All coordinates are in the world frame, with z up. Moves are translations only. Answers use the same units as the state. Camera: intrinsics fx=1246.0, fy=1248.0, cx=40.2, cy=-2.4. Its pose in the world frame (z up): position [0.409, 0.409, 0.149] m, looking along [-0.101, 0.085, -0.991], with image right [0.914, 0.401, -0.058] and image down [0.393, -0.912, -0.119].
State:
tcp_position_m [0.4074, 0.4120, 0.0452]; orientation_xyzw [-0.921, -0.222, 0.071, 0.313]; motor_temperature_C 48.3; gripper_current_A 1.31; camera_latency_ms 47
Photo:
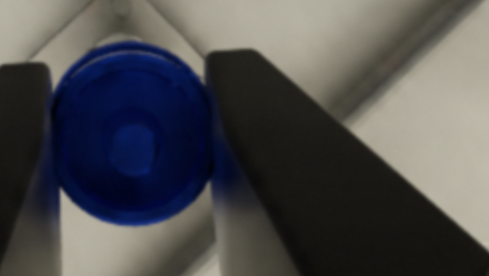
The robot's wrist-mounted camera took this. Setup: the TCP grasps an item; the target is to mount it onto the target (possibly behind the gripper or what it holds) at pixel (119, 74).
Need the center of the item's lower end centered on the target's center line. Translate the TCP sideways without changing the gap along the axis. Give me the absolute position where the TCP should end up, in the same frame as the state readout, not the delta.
[0.4046, 0.4163, 0.0452]
